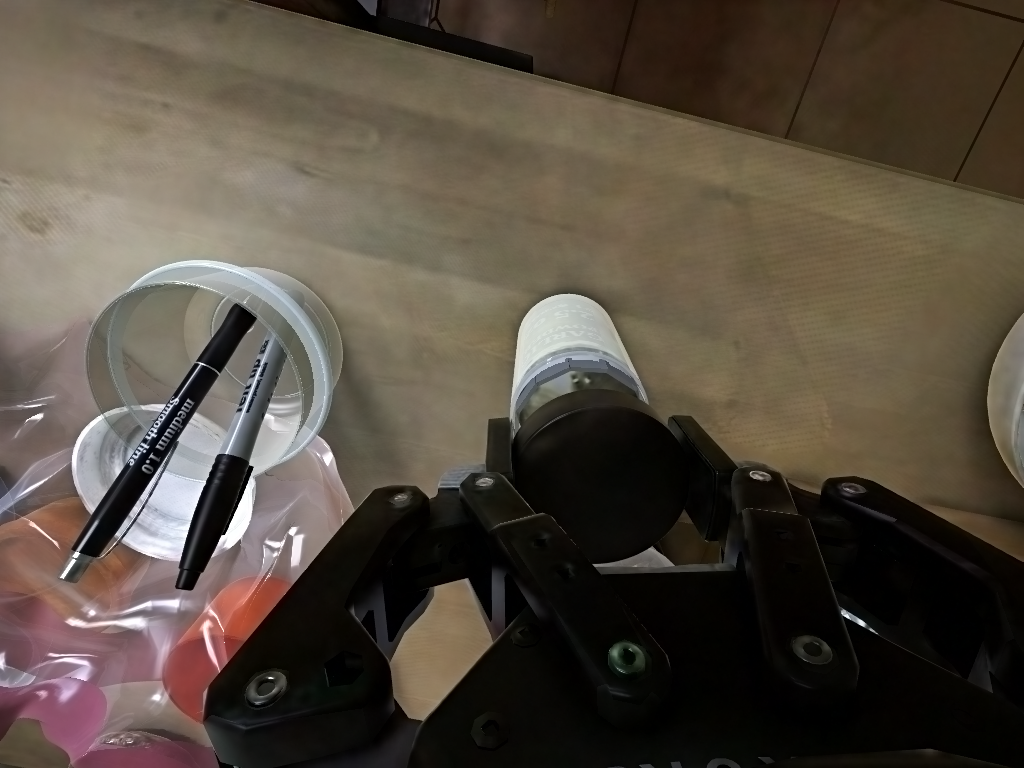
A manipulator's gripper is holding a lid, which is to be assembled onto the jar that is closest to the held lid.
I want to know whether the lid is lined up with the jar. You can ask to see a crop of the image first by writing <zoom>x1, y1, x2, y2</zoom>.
<zoom>460, 340, 720, 600</zoom>
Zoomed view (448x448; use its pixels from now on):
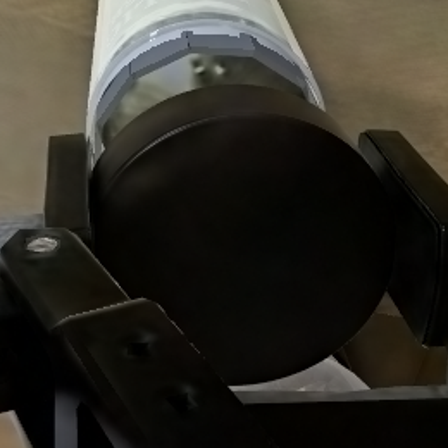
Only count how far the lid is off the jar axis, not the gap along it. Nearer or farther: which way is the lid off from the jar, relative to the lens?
Farther
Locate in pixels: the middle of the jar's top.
(211, 159)
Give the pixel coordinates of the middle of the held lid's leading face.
(227, 218)
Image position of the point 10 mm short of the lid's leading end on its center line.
(238, 248)
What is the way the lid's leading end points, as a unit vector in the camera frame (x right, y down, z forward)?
[-0.04, -0.34, 0.94]
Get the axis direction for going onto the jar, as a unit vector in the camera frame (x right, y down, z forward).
[0.03, -0.35, 0.94]
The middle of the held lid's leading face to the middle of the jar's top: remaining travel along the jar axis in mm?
16 mm
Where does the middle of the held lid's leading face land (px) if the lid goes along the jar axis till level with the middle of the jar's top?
(218, 178)
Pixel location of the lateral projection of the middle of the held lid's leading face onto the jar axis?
(220, 198)
